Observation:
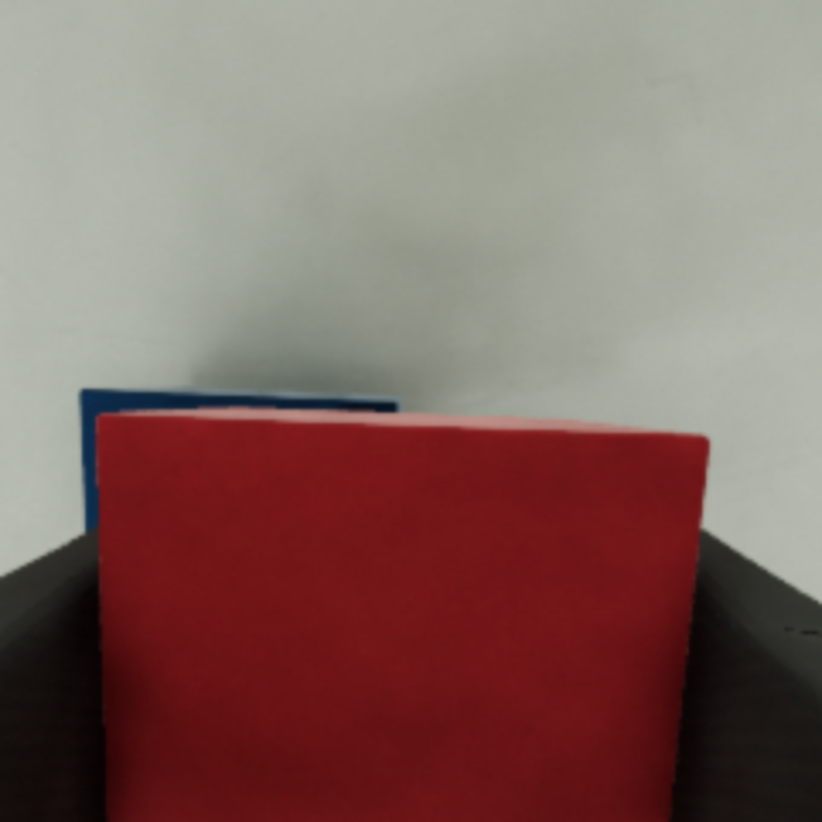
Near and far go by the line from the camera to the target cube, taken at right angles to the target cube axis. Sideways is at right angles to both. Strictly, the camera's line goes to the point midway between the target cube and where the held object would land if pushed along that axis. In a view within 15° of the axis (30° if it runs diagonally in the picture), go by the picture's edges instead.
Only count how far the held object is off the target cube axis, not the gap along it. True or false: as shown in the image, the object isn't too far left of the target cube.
True
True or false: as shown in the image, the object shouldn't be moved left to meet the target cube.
False
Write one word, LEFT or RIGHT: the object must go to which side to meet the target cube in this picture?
LEFT
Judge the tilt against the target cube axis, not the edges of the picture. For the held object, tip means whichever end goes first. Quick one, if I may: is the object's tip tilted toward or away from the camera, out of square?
Away
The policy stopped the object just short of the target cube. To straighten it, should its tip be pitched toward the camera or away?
Its tip should be pitched toward the camera.
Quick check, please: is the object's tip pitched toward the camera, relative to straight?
No
